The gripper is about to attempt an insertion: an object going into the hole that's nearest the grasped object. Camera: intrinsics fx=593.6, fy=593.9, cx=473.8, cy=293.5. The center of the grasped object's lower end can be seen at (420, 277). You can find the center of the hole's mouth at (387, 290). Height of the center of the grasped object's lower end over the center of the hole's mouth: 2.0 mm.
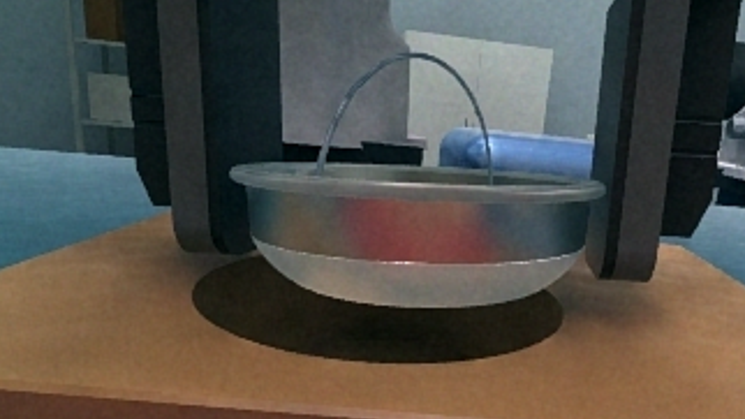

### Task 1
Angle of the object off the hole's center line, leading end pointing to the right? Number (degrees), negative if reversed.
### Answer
2.7

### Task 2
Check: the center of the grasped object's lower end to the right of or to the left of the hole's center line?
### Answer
Right

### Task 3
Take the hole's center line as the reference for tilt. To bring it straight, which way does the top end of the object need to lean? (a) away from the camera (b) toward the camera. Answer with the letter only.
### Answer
b
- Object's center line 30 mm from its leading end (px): (426, 63)
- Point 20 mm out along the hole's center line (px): (395, 151)
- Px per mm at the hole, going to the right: 6.9
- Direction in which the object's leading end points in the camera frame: [-0.05, 0.97, 0.24]
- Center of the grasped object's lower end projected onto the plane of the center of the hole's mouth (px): (419, 290)
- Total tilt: 4.5°
